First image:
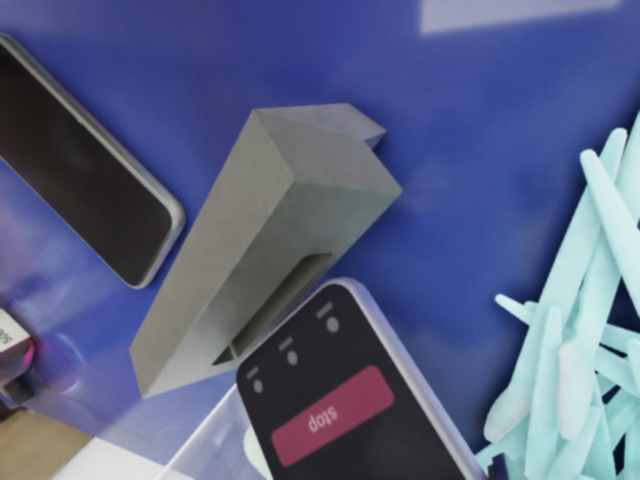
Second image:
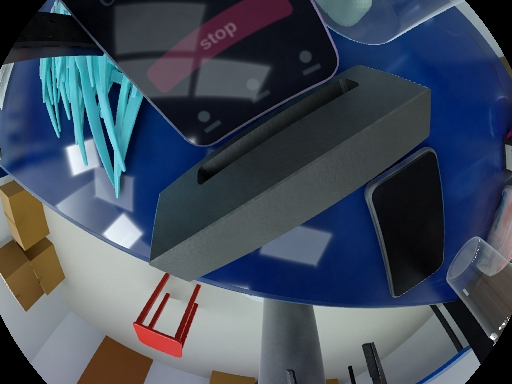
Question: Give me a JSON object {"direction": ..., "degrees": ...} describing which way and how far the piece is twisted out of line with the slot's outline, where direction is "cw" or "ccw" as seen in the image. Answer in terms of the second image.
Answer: {"direction": "cw", "degrees": 8}
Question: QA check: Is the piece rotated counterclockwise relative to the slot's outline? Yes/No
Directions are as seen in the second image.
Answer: No
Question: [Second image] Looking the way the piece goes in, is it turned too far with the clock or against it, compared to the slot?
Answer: With it
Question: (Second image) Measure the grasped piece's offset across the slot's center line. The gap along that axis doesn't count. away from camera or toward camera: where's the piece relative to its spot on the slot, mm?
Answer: away from camera, 9.8 mm
